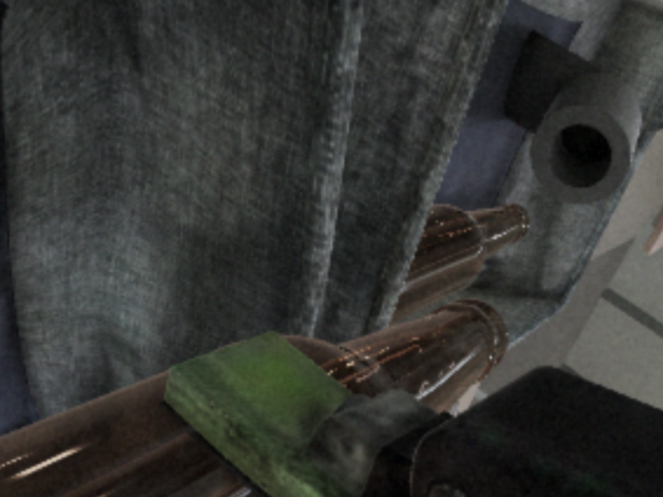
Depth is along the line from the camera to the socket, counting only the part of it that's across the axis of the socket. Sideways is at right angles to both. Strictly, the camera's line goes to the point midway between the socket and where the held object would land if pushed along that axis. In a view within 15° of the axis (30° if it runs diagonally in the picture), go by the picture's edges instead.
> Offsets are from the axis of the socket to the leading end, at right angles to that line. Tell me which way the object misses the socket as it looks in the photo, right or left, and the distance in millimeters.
Left, 9 millimeters
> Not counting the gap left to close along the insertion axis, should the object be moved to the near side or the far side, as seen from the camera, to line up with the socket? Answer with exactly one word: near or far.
near
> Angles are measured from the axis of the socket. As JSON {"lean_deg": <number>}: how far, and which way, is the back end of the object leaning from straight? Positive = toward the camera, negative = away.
{"lean_deg": 12}
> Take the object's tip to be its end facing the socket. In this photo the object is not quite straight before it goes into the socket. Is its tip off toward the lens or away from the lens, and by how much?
Away from the lens, 12°
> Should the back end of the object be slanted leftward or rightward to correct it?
It should be slanted rightward.
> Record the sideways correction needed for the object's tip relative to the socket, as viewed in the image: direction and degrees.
Left, 15°
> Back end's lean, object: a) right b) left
b
